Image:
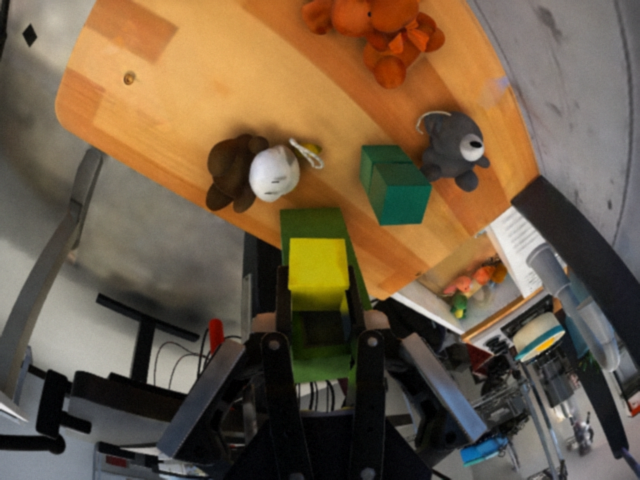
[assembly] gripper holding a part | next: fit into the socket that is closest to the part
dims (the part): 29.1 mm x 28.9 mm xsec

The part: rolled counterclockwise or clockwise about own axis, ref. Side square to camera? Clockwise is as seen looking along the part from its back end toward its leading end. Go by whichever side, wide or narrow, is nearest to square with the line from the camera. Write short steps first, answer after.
Across its leading end, its midline runs from (290, 288) to (340, 288)
Square to the camera, that would run from (290, 286) to (340, 290)
So it's rolled about 6° counterclockwise
So: counterclockwise
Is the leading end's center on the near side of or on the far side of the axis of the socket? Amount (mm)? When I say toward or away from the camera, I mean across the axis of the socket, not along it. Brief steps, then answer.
Leading end at (315, 288), socket at (333, 315)
Gap along the axis ≈ 4.5 mm
Pushed straight in, it lands at (315, 293)
Its miss has a component of 20.2 px to the far side
Scale that way ≈ 1.42 px/mm
Offset = 20.2 / 1.42 = 14.2 mm
So: far side, 14.2 mm
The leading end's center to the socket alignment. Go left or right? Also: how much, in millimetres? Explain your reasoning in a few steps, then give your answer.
Leading end at (315, 288), socket at (333, 315)
Gap along the axis ≈ 4.5 mm
Pushed straight in, it lands at (315, 293)
Its miss has a component of 20.7 px left
Scale that way ≈ 1.73 px/mm
Offset = 20.7 / 1.73 = 12.0 mm
So: right, 12.0 mm
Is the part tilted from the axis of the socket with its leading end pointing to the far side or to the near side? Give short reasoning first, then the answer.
If it were straight, the part would be seen about 37° from end-on
It's seen about 28° from end-on
Its back end leans 37 - 28 = 9° to the near side, so its leading end points to the far side
So: far side
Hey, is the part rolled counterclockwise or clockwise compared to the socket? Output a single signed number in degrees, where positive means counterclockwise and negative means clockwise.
-6
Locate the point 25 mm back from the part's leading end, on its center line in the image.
(317, 265)
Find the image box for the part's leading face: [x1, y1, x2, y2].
[290, 267, 342, 311]
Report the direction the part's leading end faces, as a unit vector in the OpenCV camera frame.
[-0.06, 0.62, 0.78]
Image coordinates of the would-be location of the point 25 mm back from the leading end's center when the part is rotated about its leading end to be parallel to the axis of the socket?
(318, 259)
